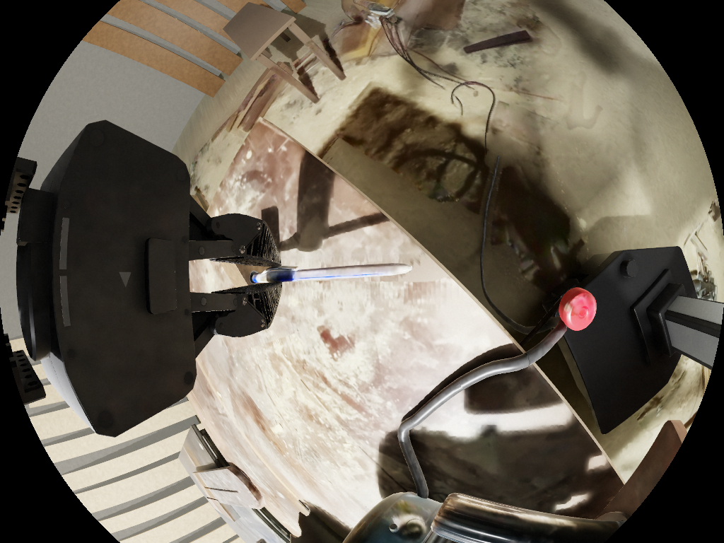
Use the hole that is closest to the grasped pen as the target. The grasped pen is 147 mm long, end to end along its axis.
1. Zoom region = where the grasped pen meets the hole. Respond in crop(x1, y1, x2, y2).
crop(200, 250, 300, 350)
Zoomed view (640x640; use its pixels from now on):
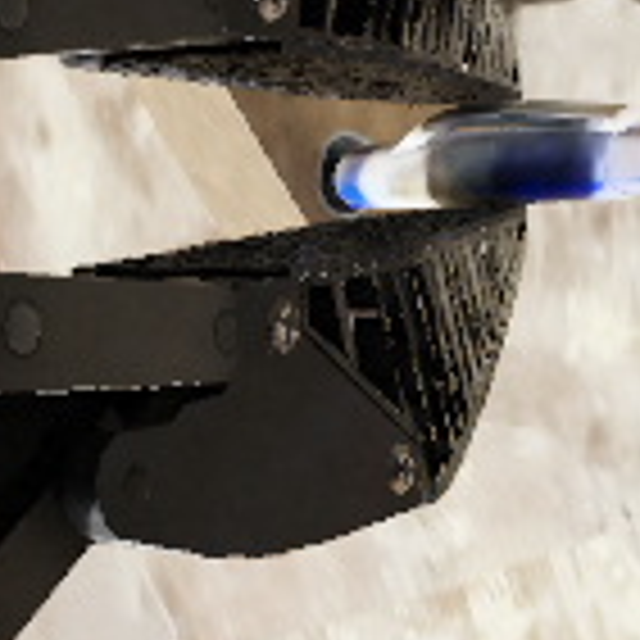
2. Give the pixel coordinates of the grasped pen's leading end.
(355, 175)
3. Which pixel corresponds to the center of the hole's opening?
(350, 176)
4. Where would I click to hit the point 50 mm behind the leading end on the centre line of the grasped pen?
(577, 163)
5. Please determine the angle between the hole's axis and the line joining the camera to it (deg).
39°
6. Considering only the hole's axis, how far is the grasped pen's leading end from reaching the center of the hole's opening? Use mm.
2.4 mm
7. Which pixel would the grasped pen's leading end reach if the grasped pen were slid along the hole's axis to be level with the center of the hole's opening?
(344, 176)
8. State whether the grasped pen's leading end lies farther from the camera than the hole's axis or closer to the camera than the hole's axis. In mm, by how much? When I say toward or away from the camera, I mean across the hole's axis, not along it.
Closer, 1.1 mm
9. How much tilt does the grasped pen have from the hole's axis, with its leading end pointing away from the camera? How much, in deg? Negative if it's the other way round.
7
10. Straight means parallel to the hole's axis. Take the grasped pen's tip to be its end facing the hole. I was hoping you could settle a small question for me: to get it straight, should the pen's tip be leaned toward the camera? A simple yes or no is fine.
Yes
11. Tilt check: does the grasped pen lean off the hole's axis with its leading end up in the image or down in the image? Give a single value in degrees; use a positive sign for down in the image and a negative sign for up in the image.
0
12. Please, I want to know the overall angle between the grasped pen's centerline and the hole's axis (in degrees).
7°
